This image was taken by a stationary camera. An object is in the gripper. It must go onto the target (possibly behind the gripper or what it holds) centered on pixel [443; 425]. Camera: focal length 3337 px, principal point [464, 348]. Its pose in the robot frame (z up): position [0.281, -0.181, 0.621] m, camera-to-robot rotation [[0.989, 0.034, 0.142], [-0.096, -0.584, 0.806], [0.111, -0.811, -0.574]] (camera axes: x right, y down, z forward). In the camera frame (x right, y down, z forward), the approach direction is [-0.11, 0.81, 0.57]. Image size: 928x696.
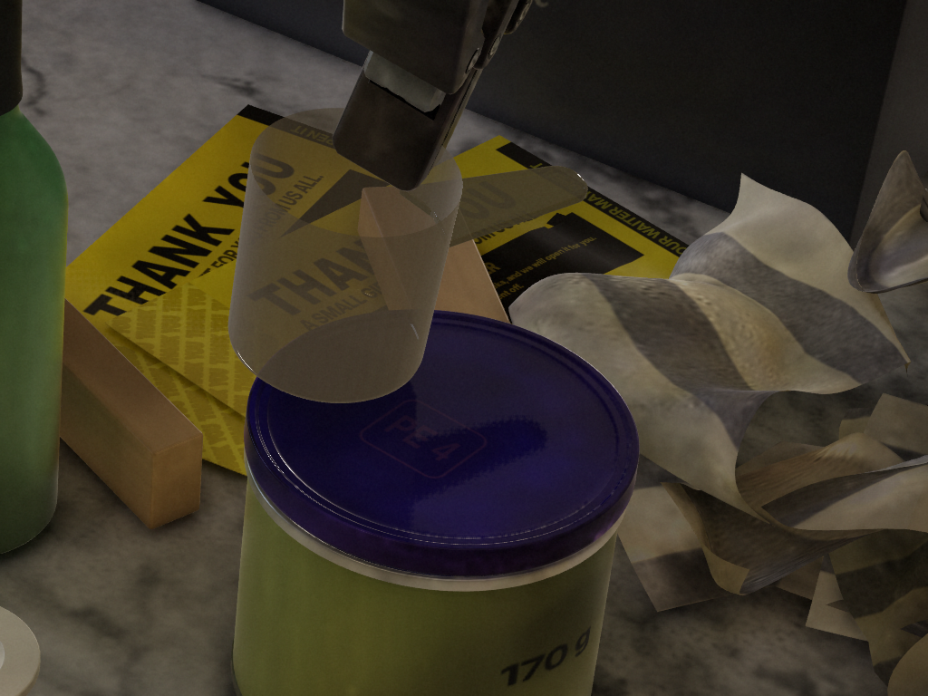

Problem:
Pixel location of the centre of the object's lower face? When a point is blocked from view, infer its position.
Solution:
[324, 343]

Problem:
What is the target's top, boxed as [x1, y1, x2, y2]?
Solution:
[245, 311, 640, 549]

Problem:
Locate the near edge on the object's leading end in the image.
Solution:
[315, 405]

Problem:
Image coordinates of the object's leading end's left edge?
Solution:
[228, 327]

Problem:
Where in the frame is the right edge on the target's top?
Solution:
[640, 448]

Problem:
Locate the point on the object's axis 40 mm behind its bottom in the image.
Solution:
[351, 199]

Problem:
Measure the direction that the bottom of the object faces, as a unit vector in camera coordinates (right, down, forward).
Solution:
[-0.17, 0.77, 0.62]

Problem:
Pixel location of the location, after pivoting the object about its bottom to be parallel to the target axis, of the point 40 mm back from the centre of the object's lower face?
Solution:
[341, 192]

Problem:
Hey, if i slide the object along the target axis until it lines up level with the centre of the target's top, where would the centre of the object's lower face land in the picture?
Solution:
[322, 367]

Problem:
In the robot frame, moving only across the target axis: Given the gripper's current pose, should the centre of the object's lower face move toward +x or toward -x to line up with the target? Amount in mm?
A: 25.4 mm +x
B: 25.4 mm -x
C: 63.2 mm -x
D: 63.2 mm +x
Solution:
A

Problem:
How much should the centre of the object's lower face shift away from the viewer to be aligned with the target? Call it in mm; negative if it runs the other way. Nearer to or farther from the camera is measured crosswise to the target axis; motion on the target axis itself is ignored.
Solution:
-16.2

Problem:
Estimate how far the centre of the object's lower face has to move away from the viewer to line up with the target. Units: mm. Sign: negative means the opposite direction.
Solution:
-16.2

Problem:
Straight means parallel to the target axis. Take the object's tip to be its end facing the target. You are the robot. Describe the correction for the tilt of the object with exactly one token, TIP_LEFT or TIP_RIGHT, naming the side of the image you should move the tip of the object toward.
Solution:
TIP_RIGHT

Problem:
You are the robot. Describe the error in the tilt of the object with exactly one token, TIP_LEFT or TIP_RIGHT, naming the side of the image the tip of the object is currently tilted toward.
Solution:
TIP_LEFT

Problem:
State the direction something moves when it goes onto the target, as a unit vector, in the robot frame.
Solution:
[0.00, 0.00, -1.00]

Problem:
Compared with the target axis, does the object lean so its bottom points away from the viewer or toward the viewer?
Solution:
away

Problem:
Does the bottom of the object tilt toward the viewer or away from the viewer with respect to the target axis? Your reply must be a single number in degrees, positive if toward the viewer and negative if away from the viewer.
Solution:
-3

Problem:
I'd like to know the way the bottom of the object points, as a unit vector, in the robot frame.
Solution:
[-0.05, 0.06, -1.00]
